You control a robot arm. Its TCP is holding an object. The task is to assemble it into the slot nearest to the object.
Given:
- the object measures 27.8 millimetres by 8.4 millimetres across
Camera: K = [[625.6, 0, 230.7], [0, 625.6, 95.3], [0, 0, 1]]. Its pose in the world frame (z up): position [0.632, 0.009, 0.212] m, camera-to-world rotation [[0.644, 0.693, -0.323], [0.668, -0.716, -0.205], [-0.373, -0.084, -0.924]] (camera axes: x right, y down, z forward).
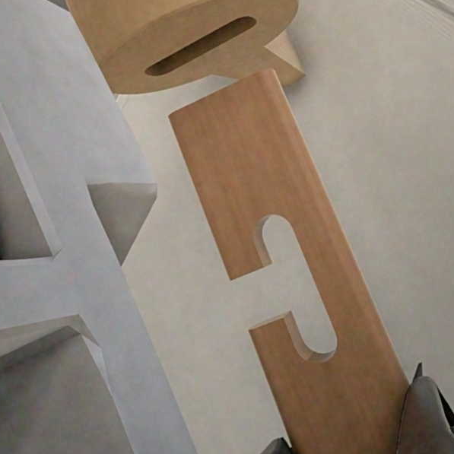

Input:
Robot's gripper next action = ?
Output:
Roll the object 6° counterclockwise, as seen from its tail end. Then slide it straight in.
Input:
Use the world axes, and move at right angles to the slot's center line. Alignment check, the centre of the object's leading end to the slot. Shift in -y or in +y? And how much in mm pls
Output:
0.2 mm -y
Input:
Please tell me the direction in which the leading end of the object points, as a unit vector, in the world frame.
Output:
[-0.94, 0.35, -0.02]
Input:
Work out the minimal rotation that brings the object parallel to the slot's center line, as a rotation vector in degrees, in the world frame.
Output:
[0, 1, 0]
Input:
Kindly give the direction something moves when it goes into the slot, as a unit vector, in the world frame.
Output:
[-0.94, 0.34, 0.00]
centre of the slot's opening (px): [200, 47]
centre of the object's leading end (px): [221, 94]
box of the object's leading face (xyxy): [167, 68, 274, 118]
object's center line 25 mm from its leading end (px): [260, 192]
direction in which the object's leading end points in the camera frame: [-0.37, -0.90, 0.25]
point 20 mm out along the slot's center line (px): [231, 122]
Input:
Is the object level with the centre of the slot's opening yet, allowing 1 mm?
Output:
no
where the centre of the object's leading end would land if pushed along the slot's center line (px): [201, 47]
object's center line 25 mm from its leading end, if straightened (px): [261, 192]
